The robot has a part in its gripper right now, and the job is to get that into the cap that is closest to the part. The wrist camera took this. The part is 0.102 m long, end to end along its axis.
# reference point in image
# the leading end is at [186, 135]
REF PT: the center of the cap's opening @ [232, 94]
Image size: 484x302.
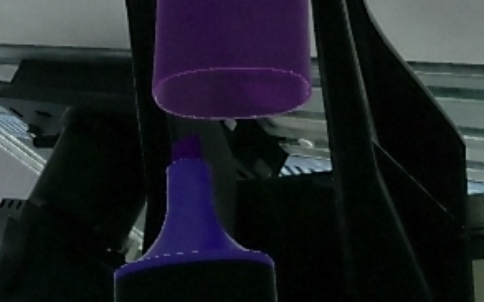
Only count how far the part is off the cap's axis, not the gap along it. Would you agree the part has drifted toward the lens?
No
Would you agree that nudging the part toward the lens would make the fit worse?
No
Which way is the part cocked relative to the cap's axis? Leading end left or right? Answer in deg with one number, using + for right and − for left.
-4
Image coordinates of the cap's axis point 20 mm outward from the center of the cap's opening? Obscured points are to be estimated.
[231, 203]
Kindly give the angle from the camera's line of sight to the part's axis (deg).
60 deg
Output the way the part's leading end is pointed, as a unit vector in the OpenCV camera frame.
[-0.06, -0.96, 0.27]
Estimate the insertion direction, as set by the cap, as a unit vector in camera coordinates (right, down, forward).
[0.01, -0.97, 0.26]
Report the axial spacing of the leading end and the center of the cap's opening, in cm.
0.22 cm
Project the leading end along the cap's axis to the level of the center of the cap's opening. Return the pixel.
[187, 124]
